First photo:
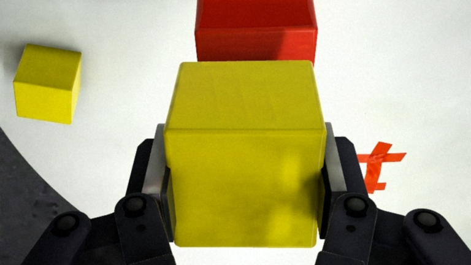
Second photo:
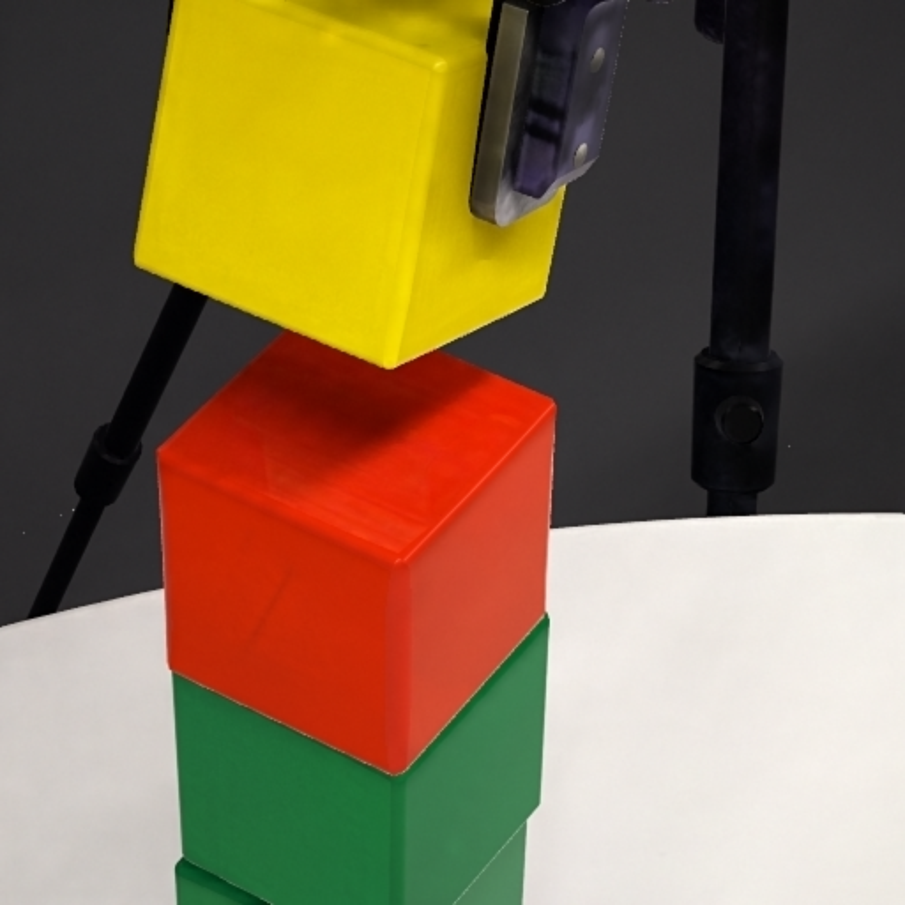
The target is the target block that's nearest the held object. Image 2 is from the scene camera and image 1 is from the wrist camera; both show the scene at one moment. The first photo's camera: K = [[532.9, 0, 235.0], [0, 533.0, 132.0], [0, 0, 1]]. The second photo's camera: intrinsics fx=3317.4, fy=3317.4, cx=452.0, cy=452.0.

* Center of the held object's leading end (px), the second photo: [341, 282]

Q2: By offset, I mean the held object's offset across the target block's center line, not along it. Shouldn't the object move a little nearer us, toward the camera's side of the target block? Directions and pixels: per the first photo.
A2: No

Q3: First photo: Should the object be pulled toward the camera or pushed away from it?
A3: pushed
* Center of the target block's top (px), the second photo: [357, 422]
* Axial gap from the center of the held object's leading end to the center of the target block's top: 26 mm
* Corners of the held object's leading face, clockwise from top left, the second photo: [126, 265], [297, 201], [547, 299], [390, 374]

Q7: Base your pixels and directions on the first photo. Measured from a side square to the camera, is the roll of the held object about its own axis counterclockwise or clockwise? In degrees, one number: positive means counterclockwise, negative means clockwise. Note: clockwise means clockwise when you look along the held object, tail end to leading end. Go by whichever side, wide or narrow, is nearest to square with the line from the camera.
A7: -0.1

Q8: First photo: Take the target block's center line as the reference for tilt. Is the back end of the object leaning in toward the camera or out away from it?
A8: toward
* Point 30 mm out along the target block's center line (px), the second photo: [357, 279]
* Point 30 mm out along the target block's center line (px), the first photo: [257, 127]
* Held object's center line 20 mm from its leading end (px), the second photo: [361, 168]
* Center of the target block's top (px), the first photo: [255, 73]
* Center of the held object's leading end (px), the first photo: [245, 115]
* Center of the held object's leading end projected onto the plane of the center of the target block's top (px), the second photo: [342, 404]
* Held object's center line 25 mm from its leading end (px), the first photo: [246, 152]

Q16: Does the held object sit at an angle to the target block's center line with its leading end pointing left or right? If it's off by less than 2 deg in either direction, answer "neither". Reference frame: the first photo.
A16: neither
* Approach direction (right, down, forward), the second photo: [-0.01, 0.76, 0.65]
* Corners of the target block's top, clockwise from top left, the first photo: [193, 31], [318, 28], [308, 108], [202, 110]
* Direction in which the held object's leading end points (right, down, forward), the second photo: [-0.18, 0.90, 0.40]
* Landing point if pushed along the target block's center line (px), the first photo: [244, 69]

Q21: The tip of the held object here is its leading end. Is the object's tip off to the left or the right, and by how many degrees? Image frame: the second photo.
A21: The left, 10.1°

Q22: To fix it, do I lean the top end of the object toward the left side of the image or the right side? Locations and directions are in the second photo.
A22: Left side
